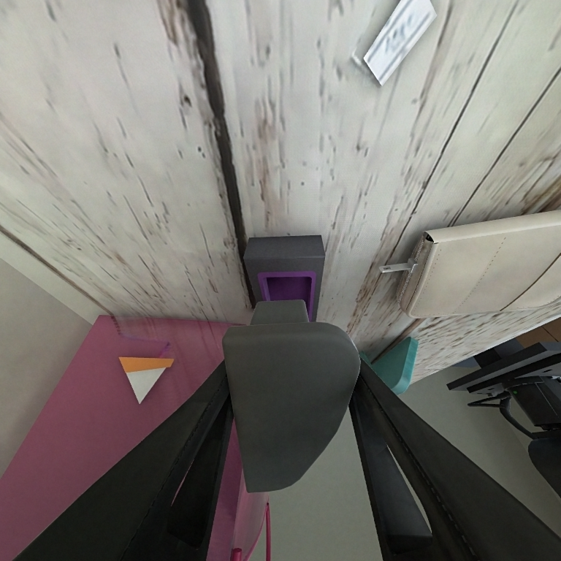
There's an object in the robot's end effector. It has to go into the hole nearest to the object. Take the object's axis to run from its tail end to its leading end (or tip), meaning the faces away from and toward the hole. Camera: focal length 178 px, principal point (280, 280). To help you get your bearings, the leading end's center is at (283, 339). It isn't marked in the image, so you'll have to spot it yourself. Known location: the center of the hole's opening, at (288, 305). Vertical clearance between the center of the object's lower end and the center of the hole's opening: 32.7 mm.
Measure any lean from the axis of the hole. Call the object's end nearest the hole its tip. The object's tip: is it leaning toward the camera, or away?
away
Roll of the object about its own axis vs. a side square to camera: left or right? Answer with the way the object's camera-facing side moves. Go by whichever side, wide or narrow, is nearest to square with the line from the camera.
left
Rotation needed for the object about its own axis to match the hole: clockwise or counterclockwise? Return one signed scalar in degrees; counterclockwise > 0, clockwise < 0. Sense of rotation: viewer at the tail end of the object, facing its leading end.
-1
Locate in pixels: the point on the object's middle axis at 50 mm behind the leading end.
(281, 402)
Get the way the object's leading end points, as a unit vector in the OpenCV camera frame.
[0.03, -0.35, 0.94]
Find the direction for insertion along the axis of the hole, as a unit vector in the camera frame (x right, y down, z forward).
[0.04, -0.73, 0.69]
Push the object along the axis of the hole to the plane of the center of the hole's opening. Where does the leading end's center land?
(284, 305)
